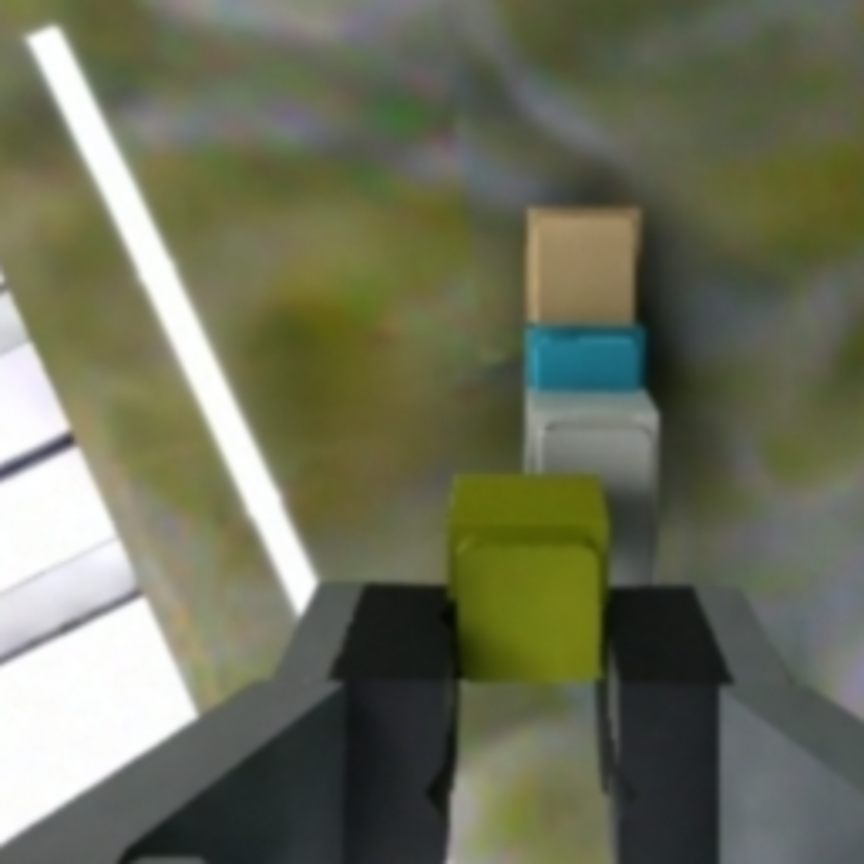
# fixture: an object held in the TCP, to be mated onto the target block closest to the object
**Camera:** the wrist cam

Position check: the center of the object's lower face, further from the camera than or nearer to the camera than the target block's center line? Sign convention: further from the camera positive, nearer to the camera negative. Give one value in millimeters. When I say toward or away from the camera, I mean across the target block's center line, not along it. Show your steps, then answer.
Leading end at (527, 543), target block at (595, 519)
Gap along the axis ≈ 5.5 mm
Pushed straight on, it lands at (526, 518)
Its miss has a component of 10.5 px nearer to the camera
Scale that way ≈ 8.64 px/mm
Offset = 10.5 / 8.64 = 1.2 mm
=> -1.2
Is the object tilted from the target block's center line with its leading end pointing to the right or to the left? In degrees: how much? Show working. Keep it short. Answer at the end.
Leading end at (527, 543)
10 mm back along its center line: (528, 604)
If it were straight, that would be at (529, 596)
The difference has a component of 1.9 px to the left
At about 10.33 px/mm, that's 1.9 / 10.33 = 0.2 mm
Its tail end leans asin(0.2 / 10) = 1° that way, so its leading end points to the right
=> 1 degree right
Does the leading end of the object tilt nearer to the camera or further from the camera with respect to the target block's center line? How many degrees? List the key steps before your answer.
If it were straight, the object would be seen about 27° from end-on
It's seen about 32° from end-on
Its tail end leans 32 - 27 = 5° further from the camera, so its leading end points nearer to the camera
=> 5 degrees nearer
